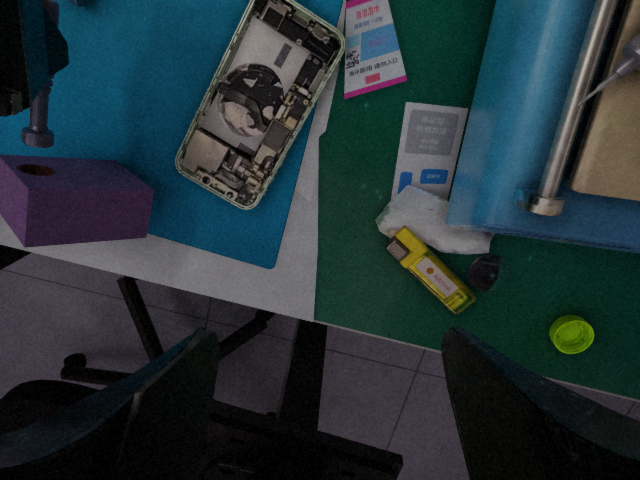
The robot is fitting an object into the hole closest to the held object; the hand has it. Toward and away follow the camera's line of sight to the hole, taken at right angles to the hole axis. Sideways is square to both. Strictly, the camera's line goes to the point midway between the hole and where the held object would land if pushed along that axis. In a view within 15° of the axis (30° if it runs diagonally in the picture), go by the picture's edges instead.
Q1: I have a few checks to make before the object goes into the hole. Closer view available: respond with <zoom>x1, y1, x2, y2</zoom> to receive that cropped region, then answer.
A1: <zoom>0, 80, 140, 220</zoom>
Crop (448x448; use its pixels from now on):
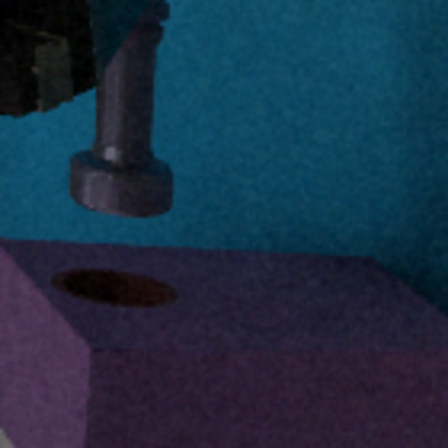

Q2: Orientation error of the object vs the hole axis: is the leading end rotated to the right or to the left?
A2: Right

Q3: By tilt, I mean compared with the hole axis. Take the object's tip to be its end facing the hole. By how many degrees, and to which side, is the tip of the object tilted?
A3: 1.7° to the right
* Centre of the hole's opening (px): (116, 287)
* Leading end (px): (121, 203)
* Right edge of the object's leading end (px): (172, 210)
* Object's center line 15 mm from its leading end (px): (124, 128)
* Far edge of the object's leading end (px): (122, 190)
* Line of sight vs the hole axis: 71.0 degrees
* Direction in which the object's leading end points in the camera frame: [-0.27, 0.89, 0.38]
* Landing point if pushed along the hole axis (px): (115, 288)
